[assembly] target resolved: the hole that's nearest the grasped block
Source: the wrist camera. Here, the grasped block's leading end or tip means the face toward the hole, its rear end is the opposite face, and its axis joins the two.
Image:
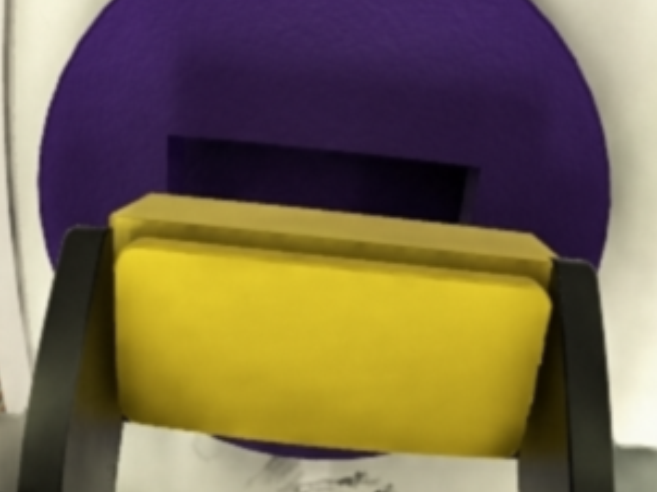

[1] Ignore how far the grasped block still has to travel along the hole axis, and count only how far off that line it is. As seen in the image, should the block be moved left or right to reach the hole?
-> Left
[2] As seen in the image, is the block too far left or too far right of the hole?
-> Too far right
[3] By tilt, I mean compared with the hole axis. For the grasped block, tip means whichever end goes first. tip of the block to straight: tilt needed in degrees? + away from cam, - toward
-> -8.8°
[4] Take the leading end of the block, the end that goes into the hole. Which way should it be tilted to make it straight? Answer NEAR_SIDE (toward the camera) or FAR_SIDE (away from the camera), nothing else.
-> NEAR_SIDE
